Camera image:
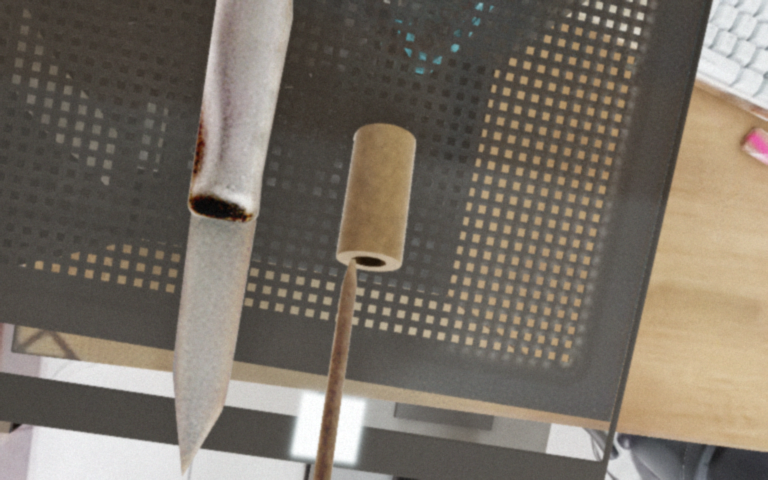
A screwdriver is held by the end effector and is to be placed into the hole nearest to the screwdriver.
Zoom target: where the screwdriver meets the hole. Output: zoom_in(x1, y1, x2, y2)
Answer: zoom_in(280, 220, 410, 350)
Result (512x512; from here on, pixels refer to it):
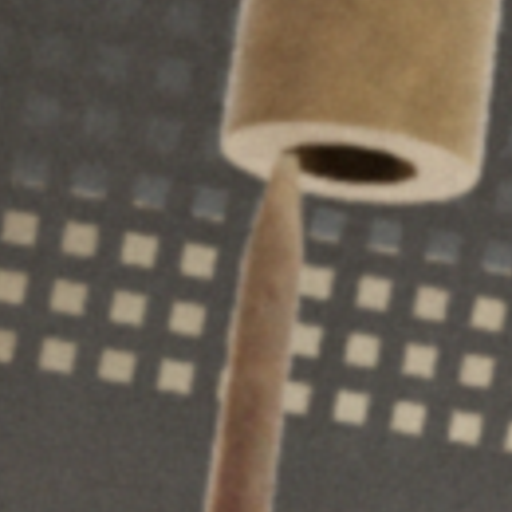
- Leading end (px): (287, 157)
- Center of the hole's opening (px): (349, 164)
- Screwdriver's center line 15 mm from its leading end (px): (257, 362)
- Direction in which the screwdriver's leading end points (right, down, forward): [0.11, -0.89, 0.44]
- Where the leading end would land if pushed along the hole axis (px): (292, 129)
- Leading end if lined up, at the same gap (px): (345, 192)
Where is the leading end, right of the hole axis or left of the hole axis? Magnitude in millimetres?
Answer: Left, 4.4 mm
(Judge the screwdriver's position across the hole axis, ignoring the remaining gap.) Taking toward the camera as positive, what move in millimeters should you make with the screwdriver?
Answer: -6.6 mm
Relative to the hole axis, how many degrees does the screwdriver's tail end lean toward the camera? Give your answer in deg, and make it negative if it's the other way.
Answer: 7
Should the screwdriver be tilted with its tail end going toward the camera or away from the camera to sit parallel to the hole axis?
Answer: Away
